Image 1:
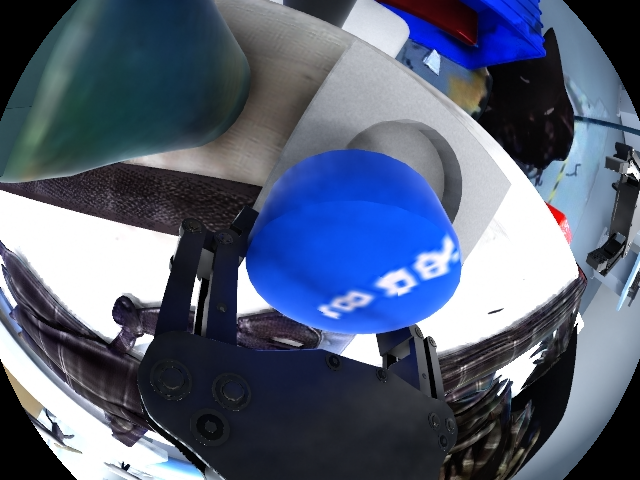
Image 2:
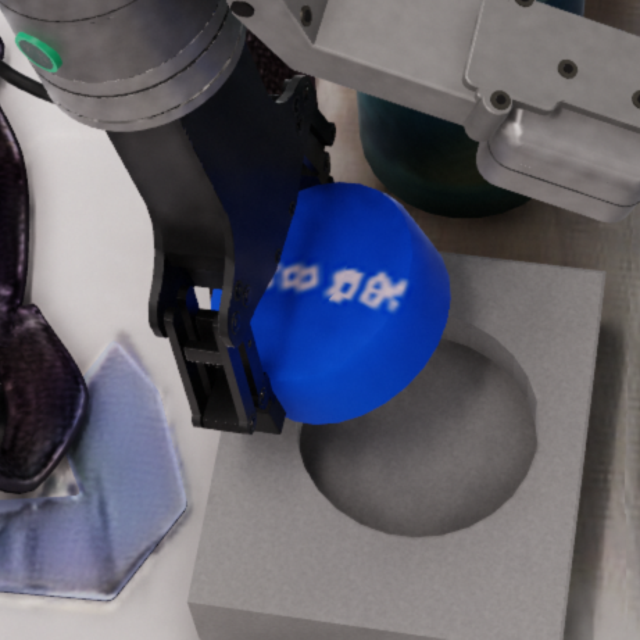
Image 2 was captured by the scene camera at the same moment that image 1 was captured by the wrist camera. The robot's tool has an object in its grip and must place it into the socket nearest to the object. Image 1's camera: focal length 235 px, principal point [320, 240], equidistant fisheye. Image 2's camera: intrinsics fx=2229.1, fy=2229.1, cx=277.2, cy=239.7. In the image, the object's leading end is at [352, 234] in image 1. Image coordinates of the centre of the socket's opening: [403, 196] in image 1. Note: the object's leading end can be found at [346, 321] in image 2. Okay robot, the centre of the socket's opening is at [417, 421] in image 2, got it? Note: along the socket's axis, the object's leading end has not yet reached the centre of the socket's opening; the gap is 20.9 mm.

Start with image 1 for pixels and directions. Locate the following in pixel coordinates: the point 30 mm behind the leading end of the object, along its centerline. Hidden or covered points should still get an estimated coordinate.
[348, 298]

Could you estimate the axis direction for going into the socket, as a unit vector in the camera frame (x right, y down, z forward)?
[-0.13, -0.41, 0.90]

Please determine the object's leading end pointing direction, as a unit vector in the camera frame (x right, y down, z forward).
[0.13, -0.69, 0.71]

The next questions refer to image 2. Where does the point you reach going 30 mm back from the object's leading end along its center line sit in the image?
[302, 273]

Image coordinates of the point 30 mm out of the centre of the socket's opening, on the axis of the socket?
[415, 383]

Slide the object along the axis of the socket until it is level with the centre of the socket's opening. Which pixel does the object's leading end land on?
[349, 349]

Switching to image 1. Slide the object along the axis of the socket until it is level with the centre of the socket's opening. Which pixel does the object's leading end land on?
[341, 218]

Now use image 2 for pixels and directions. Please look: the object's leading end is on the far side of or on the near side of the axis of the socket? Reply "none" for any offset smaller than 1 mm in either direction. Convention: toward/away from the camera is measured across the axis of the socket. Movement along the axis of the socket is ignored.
Far side

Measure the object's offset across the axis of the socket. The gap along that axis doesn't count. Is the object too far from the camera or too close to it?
Too far from the camera, by 27 mm.

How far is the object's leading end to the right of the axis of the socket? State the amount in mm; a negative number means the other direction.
-20

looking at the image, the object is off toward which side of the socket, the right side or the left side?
the left side

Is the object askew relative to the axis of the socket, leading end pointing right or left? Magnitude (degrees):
Right, 23.6 degrees

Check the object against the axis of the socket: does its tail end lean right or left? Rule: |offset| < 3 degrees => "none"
Left

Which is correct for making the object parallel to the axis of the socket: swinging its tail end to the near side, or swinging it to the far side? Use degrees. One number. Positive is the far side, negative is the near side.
-8.1

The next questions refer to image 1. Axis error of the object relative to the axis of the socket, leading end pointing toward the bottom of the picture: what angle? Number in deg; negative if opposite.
-19.9

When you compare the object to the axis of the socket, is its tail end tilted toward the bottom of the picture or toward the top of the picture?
Down
